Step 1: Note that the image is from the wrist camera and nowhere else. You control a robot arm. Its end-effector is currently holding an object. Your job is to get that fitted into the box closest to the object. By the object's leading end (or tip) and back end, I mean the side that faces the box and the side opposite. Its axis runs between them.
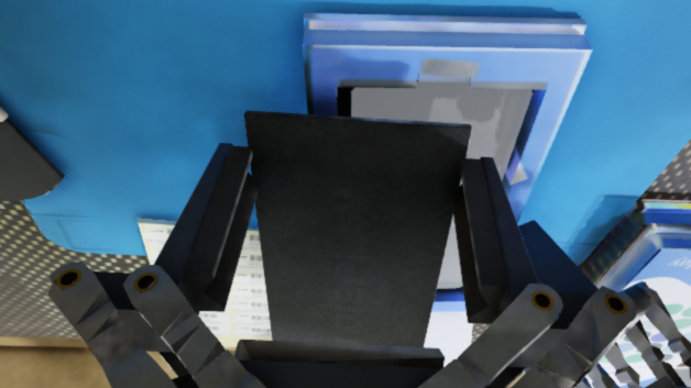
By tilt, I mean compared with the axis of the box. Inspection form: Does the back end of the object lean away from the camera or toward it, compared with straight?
The back end leans 9° toward the camera.
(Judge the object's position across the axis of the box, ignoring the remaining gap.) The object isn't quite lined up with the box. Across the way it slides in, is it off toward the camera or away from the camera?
toward
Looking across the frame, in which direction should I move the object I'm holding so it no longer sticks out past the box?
To the right.
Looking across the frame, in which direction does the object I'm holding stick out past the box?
To the left.
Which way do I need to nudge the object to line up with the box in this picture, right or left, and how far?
Right, 33.9 mm
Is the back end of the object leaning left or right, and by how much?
Left, 3°
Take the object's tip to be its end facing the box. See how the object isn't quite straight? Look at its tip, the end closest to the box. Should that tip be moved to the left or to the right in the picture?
Left
